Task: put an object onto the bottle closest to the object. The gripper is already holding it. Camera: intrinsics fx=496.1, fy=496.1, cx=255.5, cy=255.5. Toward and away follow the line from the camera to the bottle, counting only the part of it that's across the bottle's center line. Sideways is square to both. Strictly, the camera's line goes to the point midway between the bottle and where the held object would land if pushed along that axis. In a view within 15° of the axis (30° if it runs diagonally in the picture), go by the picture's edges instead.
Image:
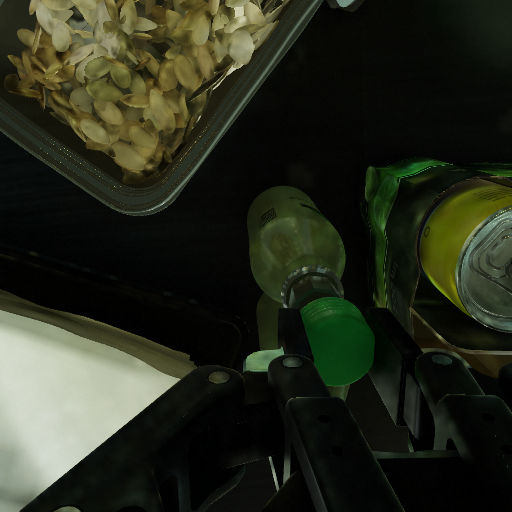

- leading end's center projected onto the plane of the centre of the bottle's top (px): [322, 316]
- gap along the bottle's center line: 12.1 mm
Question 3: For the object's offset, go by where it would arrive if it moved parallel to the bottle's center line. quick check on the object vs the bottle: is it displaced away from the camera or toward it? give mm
away from the camera, 1.7 mm
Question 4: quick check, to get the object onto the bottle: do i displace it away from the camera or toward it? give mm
toward the camera, 1.7 mm
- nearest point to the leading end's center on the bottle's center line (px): [324, 326]
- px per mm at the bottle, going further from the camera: 2.4
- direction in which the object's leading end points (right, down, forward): [-0.04, -0.24, 0.97]
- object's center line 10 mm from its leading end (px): [333, 341]
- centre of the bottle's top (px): [319, 312]
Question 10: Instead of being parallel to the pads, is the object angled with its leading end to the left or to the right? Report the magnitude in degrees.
0°
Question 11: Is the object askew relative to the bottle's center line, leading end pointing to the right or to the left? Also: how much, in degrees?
1° left
